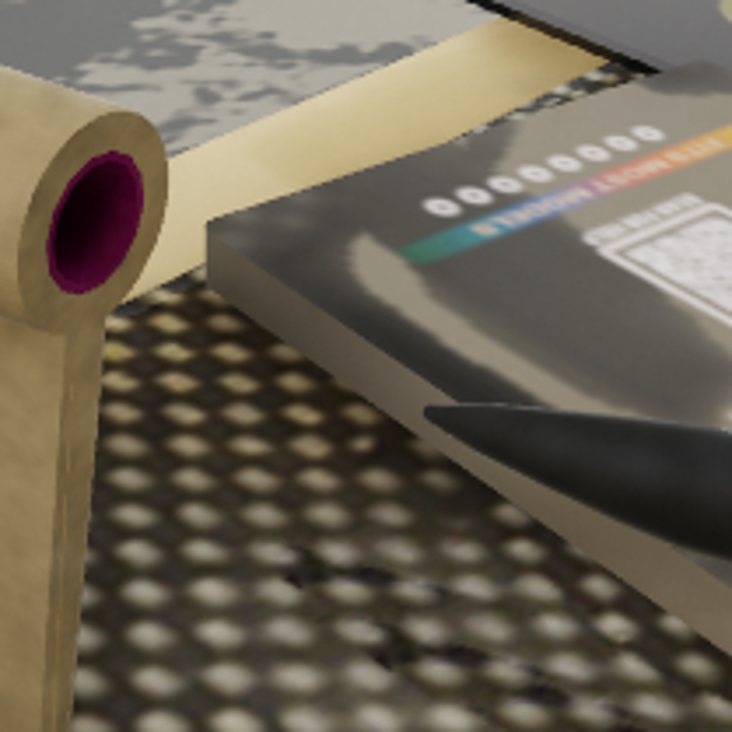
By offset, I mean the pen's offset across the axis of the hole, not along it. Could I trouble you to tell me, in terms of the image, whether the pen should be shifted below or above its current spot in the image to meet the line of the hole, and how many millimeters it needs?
Above, 5.0 mm
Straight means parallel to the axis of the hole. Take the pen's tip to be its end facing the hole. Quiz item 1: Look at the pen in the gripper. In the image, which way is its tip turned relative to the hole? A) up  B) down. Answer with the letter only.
B
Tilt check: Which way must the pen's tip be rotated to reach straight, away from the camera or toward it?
The tip must be rotated 4.6° toward the camera.
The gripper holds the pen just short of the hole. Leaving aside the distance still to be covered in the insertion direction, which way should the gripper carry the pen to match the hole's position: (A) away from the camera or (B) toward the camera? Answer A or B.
B
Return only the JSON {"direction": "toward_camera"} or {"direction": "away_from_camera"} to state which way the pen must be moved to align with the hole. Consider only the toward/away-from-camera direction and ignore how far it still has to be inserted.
{"direction": "toward_camera"}
